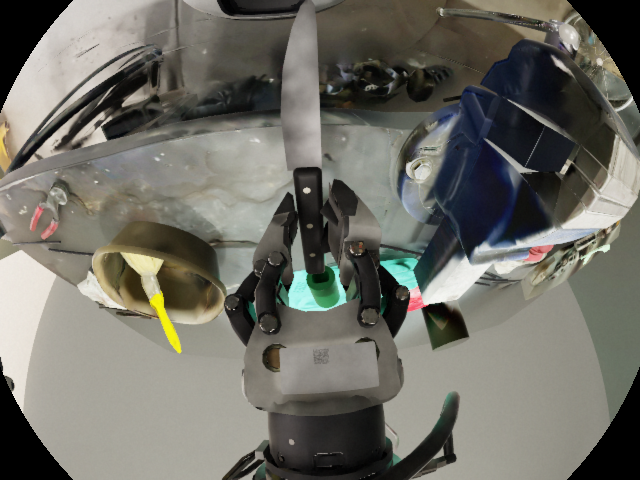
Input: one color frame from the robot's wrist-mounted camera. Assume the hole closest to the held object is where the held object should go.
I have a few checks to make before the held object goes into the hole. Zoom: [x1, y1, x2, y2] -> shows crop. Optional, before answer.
[270, 220, 390, 340]
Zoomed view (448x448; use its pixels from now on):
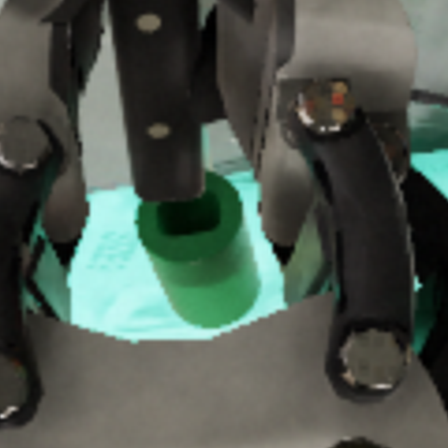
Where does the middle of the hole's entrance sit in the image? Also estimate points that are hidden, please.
(188,214)
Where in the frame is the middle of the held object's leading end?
(168,187)
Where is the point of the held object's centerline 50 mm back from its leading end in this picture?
(157,43)
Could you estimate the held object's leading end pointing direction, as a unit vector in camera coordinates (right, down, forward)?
[0.03, 0.66, 0.75]
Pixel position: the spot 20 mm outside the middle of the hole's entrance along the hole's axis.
(174,175)
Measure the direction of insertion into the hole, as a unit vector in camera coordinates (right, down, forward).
[0.17, 0.62, 0.77]
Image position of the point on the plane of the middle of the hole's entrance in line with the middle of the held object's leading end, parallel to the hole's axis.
(189,241)
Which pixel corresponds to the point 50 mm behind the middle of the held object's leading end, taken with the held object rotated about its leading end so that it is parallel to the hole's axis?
(120,53)
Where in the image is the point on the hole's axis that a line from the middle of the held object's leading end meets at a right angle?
(168,157)
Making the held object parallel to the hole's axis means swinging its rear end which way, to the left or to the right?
left
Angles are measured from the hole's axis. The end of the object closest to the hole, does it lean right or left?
It leans left.
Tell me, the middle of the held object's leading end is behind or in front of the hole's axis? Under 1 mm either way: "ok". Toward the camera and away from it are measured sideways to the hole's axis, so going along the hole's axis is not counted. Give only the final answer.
in front
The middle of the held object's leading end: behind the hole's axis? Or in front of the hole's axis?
in front
